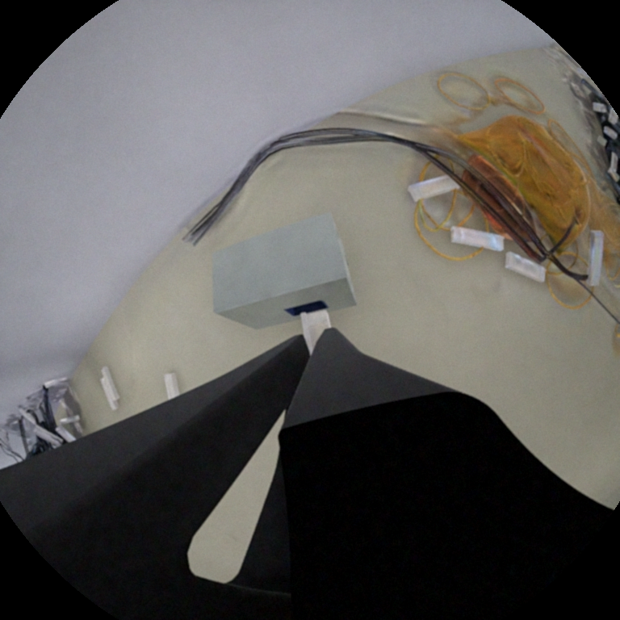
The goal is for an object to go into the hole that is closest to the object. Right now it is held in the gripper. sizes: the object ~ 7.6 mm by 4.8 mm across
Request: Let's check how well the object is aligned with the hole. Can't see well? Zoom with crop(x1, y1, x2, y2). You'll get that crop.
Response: crop(240, 260, 350, 370)
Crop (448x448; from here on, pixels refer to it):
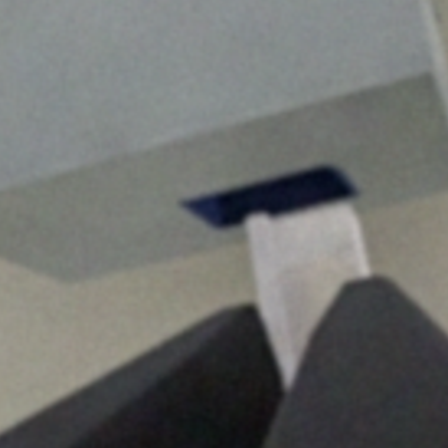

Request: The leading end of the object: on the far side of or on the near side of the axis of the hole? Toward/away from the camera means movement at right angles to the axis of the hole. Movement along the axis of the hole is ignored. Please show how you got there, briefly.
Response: Leading end at x=301, y=214, hole at x=272, y=198
Gap along the axis ≈ 4.8 mm
Pushed straight in, it lands at x=290, y=154
Its miss has a component of 40.1 px to the near side
Scale that way ≈ 4.01 px/mm
Offset = 40.1 / 4.01 = 10.0 mm
Answer: near side

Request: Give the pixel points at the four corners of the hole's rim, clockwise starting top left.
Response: x=184, y=202, x=329, y=164, x=354, y=195, x=222, y=228

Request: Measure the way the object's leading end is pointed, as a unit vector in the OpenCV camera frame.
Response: [-0.17, -0.93, 0.32]
